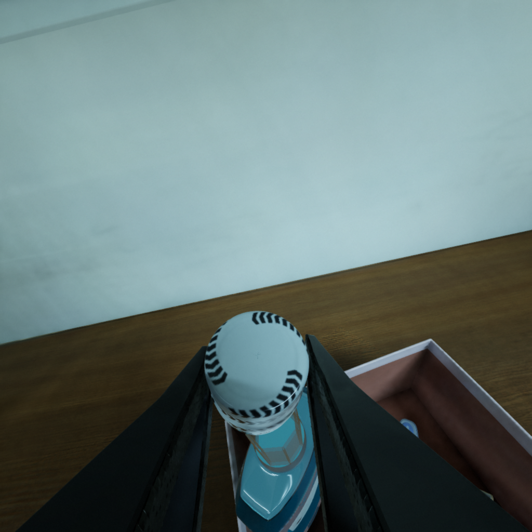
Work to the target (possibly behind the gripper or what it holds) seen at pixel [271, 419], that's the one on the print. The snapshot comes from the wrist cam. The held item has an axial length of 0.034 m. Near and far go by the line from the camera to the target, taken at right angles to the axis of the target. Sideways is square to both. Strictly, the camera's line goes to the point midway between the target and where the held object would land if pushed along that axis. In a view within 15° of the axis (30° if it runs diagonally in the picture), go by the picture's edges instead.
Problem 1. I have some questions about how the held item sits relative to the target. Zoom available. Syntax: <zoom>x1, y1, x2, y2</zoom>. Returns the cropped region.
<zoom>150, 270, 370, 490</zoom>
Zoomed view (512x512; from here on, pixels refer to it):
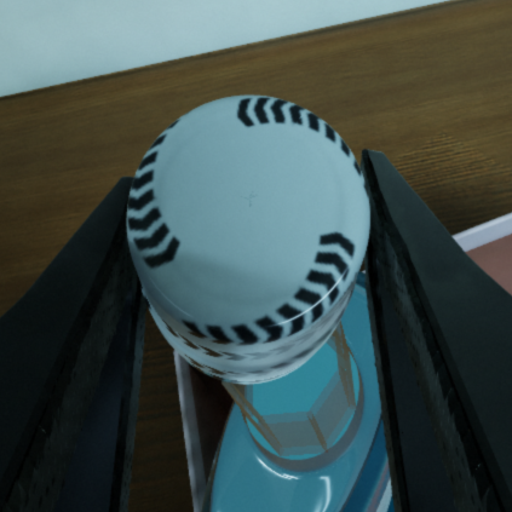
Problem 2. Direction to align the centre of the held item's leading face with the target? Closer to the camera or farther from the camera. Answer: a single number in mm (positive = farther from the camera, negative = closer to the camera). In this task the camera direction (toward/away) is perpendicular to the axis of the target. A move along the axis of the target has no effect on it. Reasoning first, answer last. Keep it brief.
Bottom at [248, 270], target at [281, 347]
Gap along the axis ≈ 30.7 mm
Pushed straight on, it lands at [278, 336]
Its miss has a component of 11.1 px farther from the camera
Scale that way ≈ 5.25 px/mm
Offset = 11.1 / 5.25 = 2.1 mm
Answer: -2.1
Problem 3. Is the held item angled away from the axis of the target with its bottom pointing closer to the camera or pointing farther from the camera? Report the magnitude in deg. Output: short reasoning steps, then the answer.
Bottom at [248, 270]
30 mm back along its center line: [248, 208]
If it were straight, that would be at [204, 173]
The difference has a component of 47.1 px closer to the camera
At about 6.4 px/mm, that's 47.1 / 6.4 = 7.4 mm
Its top leans asin(7.4 / 30) = 14° that way, so its bottom points farther from the camera
Answer: farther, 14°
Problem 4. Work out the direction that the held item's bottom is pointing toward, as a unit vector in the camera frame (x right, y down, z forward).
[-0.03, 0.65, 0.76]
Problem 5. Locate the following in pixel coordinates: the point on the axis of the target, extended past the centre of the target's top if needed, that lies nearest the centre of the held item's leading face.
[251, 282]
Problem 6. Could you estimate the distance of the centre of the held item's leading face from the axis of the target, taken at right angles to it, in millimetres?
2.2 mm
